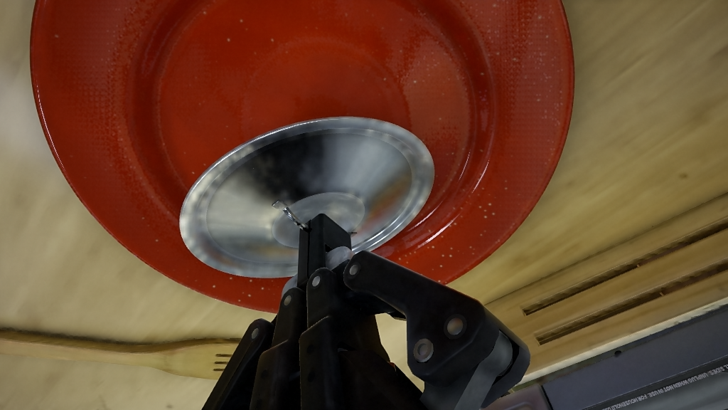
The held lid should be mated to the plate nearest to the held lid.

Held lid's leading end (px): (314, 206)
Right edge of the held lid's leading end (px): (414, 187)
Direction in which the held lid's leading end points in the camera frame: [-0.31, -0.79, 0.53]
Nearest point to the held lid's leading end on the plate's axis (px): (319, 185)
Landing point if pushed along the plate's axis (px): (315, 182)
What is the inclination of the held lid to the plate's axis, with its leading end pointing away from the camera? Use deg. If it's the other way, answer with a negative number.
-16
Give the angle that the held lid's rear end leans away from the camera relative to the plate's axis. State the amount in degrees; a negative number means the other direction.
16
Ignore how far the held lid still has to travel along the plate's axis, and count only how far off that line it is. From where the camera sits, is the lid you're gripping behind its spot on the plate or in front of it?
Behind
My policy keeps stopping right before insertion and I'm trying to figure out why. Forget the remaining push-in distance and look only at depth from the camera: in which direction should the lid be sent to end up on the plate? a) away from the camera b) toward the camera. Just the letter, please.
b
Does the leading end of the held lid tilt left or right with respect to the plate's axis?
Left
